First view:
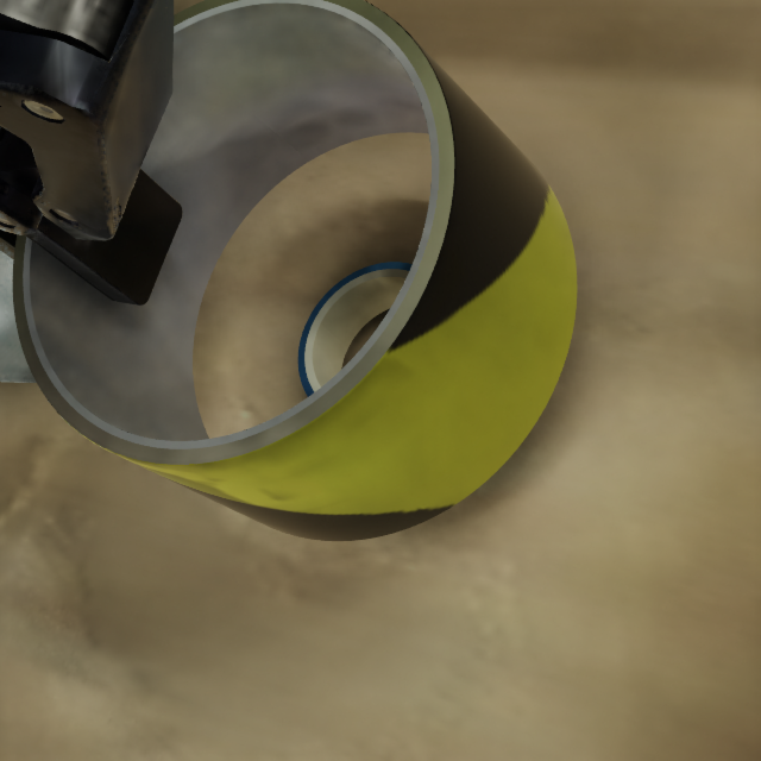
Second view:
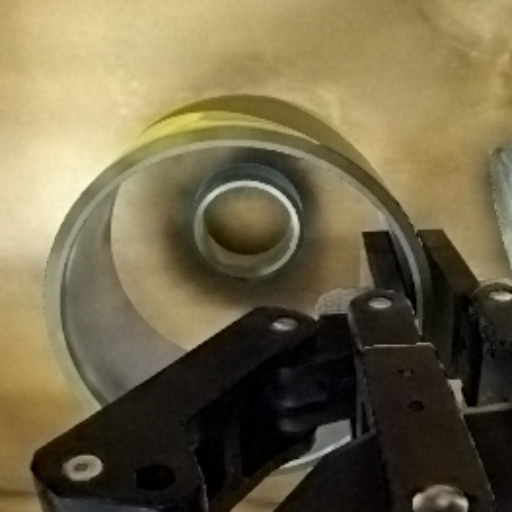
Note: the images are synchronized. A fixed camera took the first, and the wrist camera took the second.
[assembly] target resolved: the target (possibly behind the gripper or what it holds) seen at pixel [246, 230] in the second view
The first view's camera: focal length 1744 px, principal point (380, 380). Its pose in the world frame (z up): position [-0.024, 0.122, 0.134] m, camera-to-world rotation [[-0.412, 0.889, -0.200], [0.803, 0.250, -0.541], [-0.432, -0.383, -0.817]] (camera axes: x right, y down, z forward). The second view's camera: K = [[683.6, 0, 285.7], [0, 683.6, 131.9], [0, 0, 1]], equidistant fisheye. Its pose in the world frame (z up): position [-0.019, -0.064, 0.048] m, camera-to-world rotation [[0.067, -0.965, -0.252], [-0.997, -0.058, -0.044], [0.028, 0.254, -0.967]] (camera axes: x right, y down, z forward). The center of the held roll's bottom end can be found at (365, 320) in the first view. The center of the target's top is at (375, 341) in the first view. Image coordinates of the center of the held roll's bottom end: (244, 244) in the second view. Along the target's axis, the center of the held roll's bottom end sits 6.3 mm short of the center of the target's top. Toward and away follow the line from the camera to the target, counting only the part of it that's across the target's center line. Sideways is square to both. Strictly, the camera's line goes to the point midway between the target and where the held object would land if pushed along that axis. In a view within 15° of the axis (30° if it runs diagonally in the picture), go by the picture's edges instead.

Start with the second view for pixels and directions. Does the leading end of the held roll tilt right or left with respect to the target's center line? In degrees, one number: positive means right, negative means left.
+0.7
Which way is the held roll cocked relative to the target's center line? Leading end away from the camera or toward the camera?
away
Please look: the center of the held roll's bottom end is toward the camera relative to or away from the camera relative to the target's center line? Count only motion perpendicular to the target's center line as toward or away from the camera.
away
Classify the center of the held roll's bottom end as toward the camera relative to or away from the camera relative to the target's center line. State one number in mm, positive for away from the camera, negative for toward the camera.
+1.8
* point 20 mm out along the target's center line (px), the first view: (328, 298)
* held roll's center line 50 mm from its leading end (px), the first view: (227, 220)
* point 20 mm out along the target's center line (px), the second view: (244, 259)
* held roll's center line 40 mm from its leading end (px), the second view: (238, 301)
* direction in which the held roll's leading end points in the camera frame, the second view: [-0.02, -0.17, 0.98]
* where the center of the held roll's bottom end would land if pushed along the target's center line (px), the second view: (245, 235)
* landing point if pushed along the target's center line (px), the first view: (380, 333)
